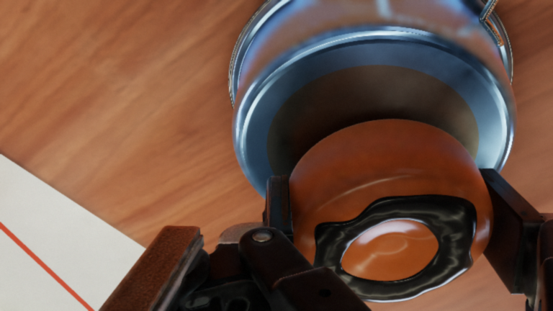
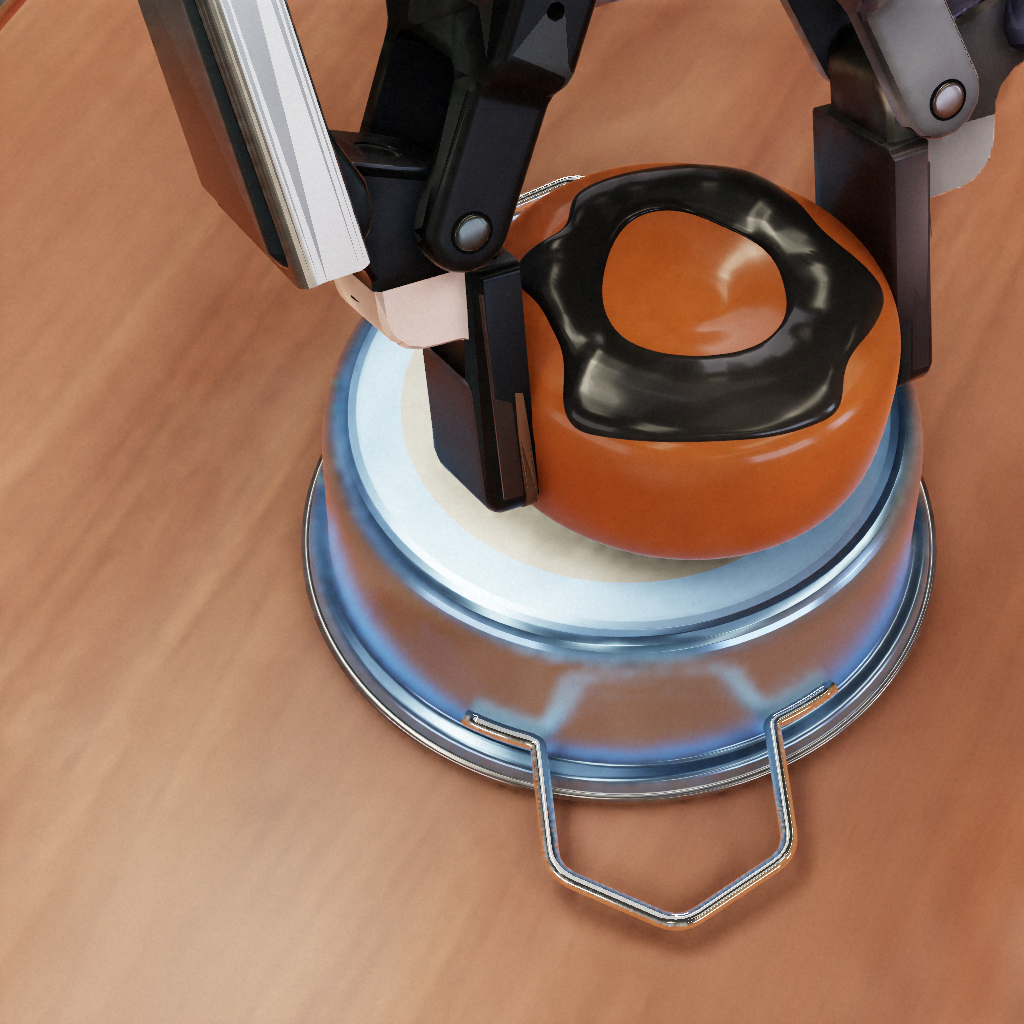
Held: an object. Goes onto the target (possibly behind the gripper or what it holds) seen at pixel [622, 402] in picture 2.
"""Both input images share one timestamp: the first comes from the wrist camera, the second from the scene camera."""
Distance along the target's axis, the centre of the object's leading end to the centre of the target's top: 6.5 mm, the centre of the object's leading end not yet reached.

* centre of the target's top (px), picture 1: (369, 152)
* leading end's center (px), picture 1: (378, 188)
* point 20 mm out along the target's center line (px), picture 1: (373, 199)
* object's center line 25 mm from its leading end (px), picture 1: (392, 251)
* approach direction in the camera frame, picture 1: [0.08, -0.68, 0.73]
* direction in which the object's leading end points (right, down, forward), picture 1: [-0.01, -0.67, 0.74]
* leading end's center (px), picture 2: (672, 410)
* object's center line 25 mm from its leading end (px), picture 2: (693, 286)
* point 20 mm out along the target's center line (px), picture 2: (625, 312)
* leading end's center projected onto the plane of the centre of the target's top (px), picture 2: (670, 439)
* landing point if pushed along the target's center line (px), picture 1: (377, 173)
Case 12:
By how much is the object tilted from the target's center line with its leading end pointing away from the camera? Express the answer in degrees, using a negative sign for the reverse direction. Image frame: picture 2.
-4
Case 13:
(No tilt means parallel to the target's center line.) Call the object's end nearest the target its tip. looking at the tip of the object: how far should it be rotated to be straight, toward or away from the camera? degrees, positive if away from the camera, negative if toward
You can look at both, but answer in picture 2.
+4°
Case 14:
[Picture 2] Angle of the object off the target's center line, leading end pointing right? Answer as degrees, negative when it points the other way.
-4
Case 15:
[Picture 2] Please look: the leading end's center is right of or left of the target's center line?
right
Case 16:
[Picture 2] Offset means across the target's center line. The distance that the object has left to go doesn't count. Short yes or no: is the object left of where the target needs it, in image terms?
No
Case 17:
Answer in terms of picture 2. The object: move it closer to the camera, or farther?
Farther
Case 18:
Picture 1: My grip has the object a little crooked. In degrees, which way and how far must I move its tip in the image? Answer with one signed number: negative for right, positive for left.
-6°
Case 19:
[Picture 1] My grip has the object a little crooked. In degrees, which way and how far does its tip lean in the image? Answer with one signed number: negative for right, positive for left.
6°
